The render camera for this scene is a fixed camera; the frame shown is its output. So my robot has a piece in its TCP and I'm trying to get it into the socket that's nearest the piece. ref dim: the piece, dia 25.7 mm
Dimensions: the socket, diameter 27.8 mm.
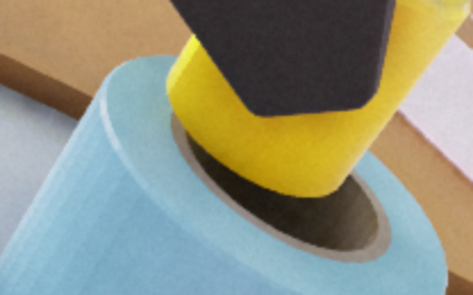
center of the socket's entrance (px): x=284, y=174
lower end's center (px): x=258, y=124
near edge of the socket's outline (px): x=258, y=218
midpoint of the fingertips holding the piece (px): x=342, y=81
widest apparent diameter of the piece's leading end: 205 px
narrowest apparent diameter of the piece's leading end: 97 px
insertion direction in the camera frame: [-0.53, 0.79, 0.31]
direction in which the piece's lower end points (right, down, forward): [-0.54, 0.74, 0.39]
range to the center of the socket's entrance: 14.0 cm
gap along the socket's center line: 0.26 cm
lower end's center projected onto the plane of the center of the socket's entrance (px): x=248, y=139
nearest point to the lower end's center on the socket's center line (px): x=295, y=158
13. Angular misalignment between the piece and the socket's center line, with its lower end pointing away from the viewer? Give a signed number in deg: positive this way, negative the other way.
5
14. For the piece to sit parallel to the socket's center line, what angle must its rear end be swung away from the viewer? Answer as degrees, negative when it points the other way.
5
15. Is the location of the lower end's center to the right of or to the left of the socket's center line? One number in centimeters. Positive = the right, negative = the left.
-0.62
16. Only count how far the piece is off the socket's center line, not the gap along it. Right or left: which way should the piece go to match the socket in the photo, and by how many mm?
Right, 6.2 mm
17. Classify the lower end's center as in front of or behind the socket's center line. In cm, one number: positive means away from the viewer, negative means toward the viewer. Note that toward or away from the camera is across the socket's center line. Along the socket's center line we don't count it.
0.26
